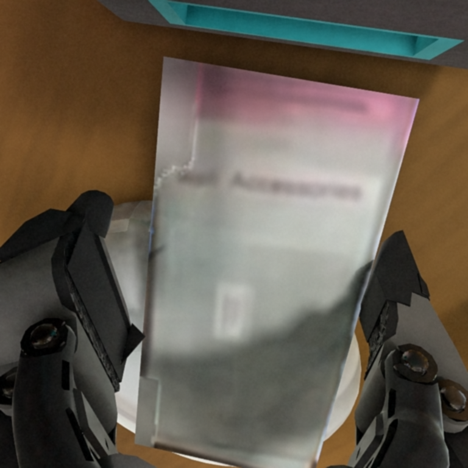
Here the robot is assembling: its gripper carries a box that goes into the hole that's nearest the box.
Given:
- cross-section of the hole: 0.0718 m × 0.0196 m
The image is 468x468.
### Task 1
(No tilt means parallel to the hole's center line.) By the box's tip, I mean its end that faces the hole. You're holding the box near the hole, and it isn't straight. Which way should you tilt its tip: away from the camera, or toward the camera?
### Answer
away
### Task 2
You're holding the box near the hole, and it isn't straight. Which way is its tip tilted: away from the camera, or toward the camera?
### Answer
toward
